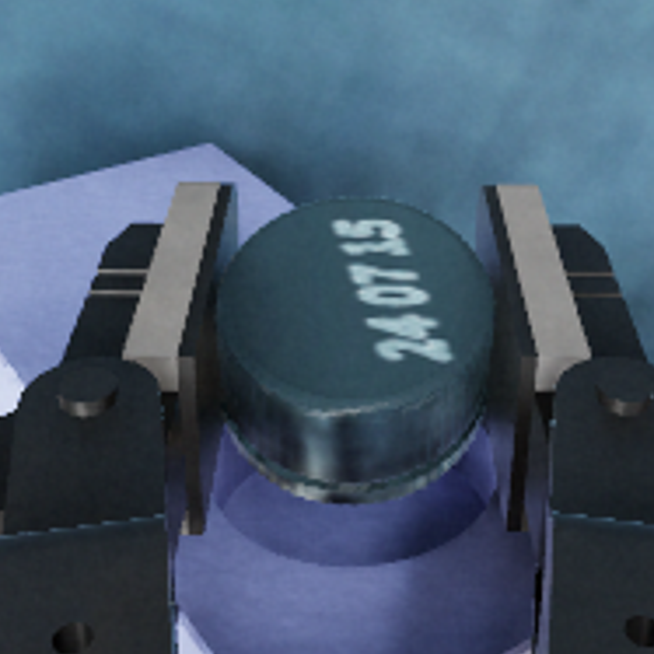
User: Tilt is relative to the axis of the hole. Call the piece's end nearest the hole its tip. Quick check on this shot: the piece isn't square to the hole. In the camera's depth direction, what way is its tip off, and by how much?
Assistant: Away from the camera, 21°
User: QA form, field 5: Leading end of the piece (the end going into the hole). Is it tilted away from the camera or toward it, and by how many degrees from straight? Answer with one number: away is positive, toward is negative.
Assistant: 21°
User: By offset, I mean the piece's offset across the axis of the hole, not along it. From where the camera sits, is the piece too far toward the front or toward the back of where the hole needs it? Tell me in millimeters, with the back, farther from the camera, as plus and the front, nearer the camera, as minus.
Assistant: +1.6 mm
